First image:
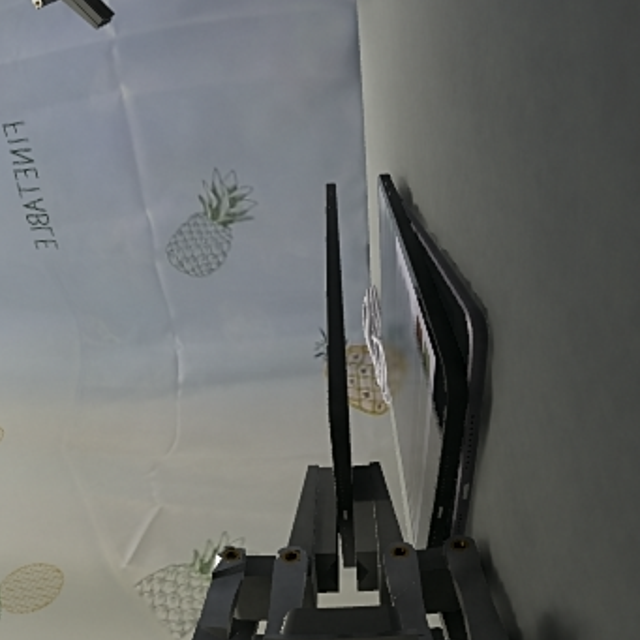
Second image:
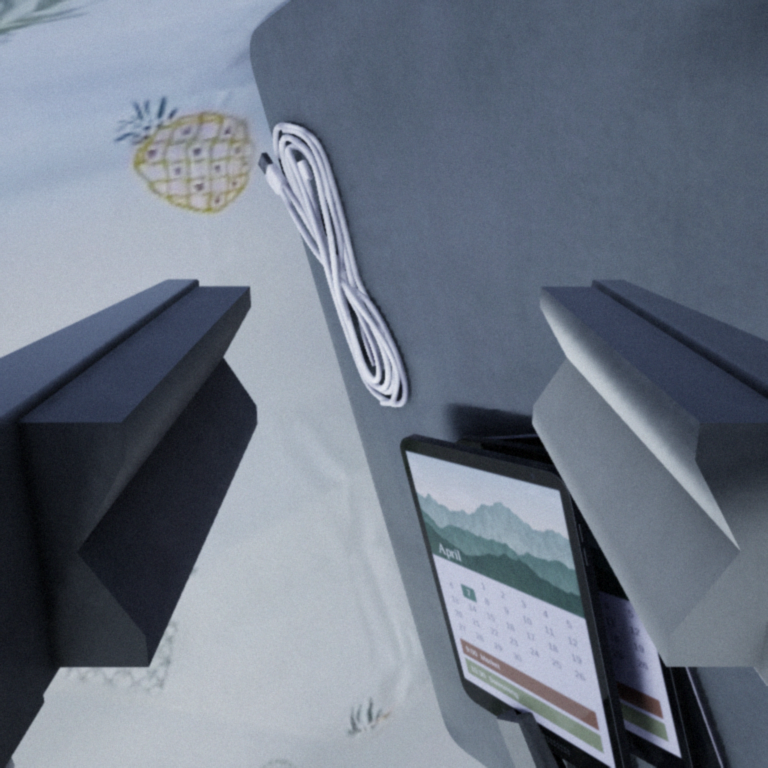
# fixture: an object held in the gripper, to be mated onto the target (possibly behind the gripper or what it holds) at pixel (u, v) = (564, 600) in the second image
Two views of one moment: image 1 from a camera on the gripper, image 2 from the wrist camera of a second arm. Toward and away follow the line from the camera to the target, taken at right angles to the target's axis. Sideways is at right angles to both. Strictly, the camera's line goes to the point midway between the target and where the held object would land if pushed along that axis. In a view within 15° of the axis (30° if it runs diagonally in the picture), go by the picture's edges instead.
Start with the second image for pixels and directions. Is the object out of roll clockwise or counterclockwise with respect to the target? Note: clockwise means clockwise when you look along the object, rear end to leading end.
clockwise
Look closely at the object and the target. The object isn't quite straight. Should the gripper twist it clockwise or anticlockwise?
anticlockwise
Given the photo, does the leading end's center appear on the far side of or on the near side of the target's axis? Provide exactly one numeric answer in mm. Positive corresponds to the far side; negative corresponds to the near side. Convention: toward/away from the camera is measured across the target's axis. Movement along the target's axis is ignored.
0.7
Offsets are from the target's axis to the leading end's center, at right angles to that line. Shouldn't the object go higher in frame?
No
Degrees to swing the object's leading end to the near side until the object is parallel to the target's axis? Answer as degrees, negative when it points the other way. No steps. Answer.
1
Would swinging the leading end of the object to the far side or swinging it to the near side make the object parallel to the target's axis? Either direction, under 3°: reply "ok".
ok
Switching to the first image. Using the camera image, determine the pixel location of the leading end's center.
[346, 357]
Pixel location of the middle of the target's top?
[399, 352]
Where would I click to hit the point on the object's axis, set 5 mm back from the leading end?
[336, 358]
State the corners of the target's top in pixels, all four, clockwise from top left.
[376, 168], [449, 382], [419, 585], [381, 341]
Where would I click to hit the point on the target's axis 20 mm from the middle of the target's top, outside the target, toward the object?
[360, 355]
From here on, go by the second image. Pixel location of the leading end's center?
[513, 601]
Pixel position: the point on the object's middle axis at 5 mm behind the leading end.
[507, 605]
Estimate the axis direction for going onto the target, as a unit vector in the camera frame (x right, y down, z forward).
[0.78, -0.36, 0.50]
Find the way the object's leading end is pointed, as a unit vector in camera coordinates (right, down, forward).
[0.78, -0.35, 0.52]
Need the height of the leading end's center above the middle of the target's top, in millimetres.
27.4 mm
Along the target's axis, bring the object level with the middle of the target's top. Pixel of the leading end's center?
[546, 577]
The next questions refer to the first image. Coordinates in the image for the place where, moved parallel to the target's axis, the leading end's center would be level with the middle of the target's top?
[396, 353]
